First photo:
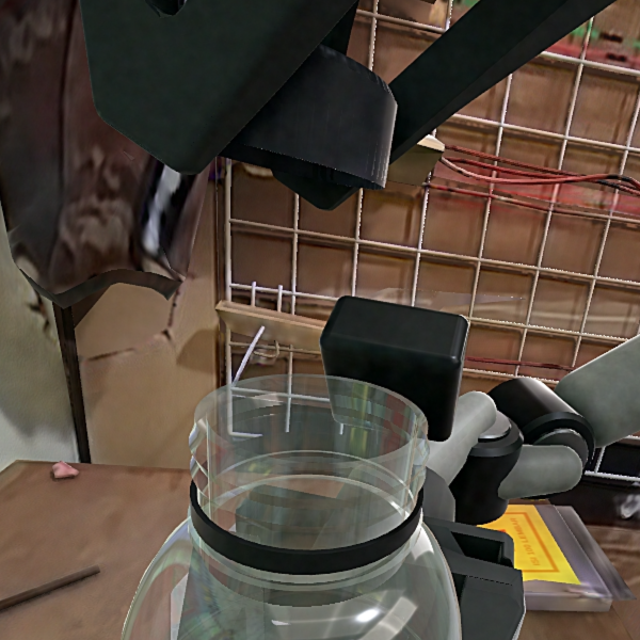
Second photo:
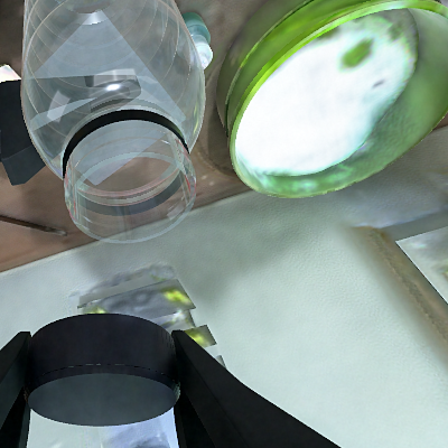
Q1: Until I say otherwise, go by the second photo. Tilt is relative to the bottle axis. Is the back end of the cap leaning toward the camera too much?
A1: Yes

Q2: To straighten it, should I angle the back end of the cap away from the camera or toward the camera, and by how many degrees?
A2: Away from the camera, 2 degrees

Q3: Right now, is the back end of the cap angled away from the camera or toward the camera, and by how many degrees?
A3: Toward the camera, 2 degrees

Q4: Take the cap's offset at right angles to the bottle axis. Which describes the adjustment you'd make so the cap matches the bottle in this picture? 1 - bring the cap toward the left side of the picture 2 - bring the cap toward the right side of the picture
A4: 2

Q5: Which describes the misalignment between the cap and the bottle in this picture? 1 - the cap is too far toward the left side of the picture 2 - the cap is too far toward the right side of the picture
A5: 1

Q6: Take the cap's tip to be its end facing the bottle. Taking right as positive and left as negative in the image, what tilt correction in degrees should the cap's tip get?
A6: -4°

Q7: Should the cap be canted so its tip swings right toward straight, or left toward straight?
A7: Left

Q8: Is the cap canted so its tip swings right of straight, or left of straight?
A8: Right

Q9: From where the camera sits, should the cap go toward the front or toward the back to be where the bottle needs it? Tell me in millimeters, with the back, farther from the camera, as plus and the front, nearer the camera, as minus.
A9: -16.1 mm

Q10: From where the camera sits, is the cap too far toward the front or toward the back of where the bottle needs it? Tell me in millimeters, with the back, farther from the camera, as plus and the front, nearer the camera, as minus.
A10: +16.1 mm

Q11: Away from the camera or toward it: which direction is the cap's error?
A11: Away from the camera.
